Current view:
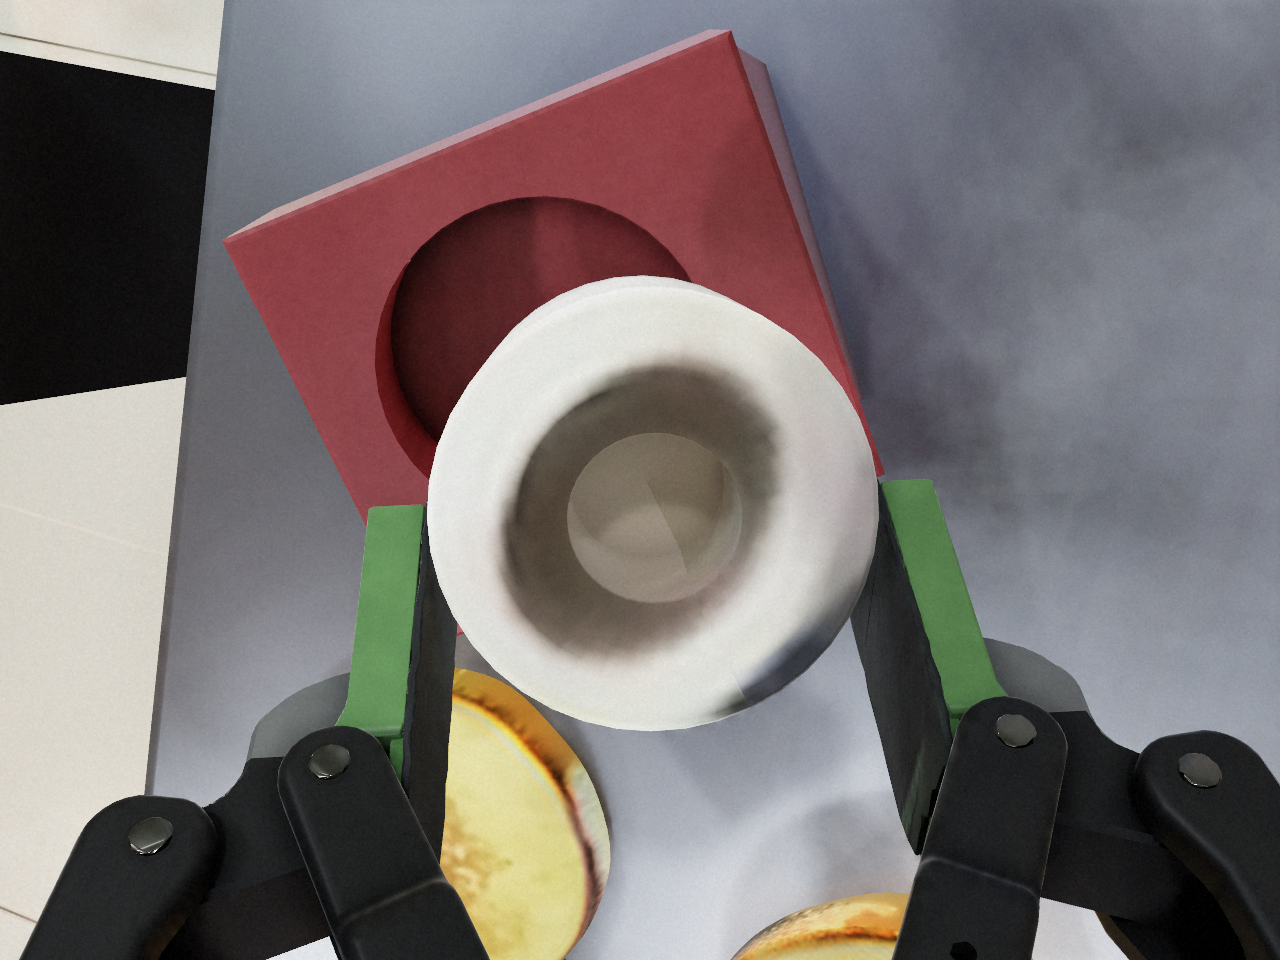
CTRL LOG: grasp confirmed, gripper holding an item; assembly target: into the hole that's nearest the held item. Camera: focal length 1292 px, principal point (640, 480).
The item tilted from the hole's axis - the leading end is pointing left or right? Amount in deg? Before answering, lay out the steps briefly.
Leading end at (640, 455)
30 mm back along its center line: (648, 492)
If it were straight, that would be at (649, 521)
The difference has a component of 0.6 px left
At about 7.15 px/mm, that's 0.6 / 7.15 = 0.1 mm
Its rear end leans asin(0.1 / 30) = 0° that way
=> 0 degrees

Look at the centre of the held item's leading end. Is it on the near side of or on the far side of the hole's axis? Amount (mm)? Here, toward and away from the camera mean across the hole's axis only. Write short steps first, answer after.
Leading end at (640, 455), hole at (545, 368)
Gap along the axis ≈ 27.9 mm
Pushed straight in, it lands at (634, 407)
Its miss has a component of 40.8 px to the far side
Scale that way ≈ 5.34 px/mm
Offset = 40.8 / 5.34 = 7.6 mm
=> 7.6 mm to the far side

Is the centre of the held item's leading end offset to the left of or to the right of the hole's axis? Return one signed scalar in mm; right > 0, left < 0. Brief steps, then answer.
Leading end at (640, 455), hole at (545, 368)
Gap along the axis ≈ 27.9 mm
Pushed straight in, it lands at (634, 407)
Its miss has a component of 87.6 px right
Scale that way ≈ 5.52 px/mm
Offset = 87.6 / 5.52 = 15.9 mm
=> 15.9

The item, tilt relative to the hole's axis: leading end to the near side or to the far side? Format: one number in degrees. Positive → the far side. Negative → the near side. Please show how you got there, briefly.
If it were straight, the item would be seen about 18° from end-on
It's seen about 10° from end-on
Its rear end leans 18 - 10 = 8° to the near side, so its leading end points to the far side
=> 8
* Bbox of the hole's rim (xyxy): [376, 196, 713, 525]
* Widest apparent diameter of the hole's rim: 339 px
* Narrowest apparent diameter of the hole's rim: 326 px
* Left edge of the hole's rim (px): (375, 371)
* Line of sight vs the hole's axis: 14 degrees
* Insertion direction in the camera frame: [-0.04, -0.33, 0.94]
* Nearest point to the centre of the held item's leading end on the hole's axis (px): (541, 411)
